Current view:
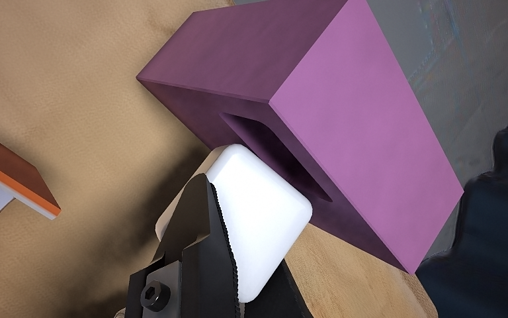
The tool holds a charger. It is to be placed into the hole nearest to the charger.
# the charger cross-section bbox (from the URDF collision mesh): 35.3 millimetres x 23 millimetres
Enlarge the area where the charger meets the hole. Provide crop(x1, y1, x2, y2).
crop(150, 60, 350, 260)
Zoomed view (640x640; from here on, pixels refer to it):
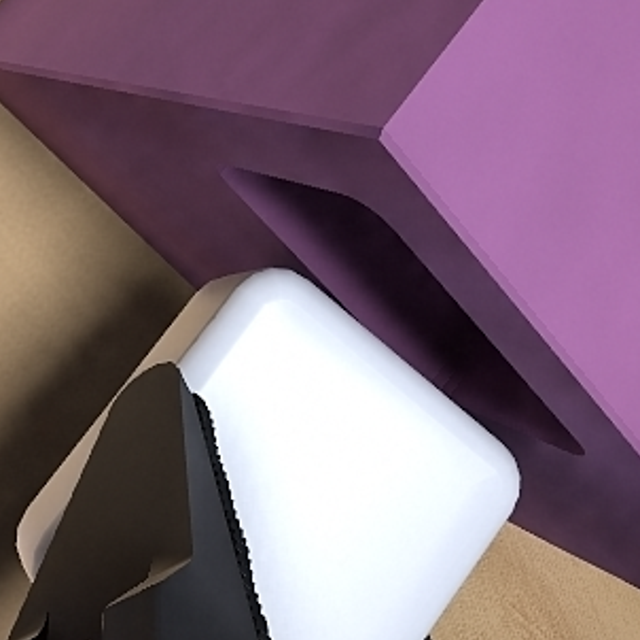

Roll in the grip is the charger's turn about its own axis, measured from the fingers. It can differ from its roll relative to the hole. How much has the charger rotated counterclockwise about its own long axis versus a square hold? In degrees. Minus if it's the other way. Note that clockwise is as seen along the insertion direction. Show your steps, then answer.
Across its leading end, its midline runs from x=259, y=260 to x=488, y=452
Square in the fingers, that would run from x=290, y=266 to x=452, y=439
So it's rolled about 25° counterclockwise
Answer: 25

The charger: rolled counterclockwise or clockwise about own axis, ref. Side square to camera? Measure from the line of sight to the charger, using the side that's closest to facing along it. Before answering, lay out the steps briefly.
Across its leading end, its midline runs from x=259, y=260 to x=488, y=452
Square to the camera, that would run from x=253, y=266 to x=502, y=452
So it's rolled about 16° clockwise
Answer: clockwise

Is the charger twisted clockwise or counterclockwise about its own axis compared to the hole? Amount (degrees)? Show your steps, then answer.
Across its leading end, its midline runs from x=259, y=260 to x=488, y=452
Matched to the hole, that would run from x=284, y=264 to x=458, y=441
So it's rolled about 22° counterclockwise
Answer: counterclockwise, 22°

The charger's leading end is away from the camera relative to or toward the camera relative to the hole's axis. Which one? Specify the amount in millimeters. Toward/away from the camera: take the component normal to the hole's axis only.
away, 14.3 mm

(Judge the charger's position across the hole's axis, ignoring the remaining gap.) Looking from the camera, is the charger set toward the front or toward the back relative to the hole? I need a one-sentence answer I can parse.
It is set toward the back.

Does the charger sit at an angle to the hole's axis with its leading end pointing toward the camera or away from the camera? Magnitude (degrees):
0°
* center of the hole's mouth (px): x=402, y=312
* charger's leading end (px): x=377, y=359
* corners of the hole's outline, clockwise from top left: x=204, y=159, x=368, y=200, x=598, y=464, x=425, y=391
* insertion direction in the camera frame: [0.59, -0.78, 0.21]
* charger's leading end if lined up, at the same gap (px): x=389, y=328
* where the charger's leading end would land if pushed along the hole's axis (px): x=388, y=344
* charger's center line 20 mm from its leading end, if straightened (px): x=258, y=517
